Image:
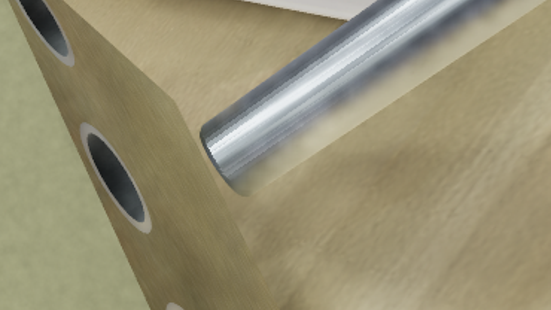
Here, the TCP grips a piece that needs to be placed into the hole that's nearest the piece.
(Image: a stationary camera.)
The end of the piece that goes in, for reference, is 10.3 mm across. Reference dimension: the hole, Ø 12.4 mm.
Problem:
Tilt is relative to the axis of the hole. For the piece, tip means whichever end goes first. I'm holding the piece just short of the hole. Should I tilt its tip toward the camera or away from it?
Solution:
Toward the camera.
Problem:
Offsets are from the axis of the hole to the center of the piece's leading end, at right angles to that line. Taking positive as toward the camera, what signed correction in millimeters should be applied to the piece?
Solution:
+4.2 mm
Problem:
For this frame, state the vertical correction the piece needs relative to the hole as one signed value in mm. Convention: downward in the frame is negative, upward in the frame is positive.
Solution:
+5.3 mm
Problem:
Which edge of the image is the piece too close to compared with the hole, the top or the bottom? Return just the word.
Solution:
bottom
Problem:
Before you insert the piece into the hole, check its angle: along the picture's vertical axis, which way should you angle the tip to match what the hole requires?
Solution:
Up
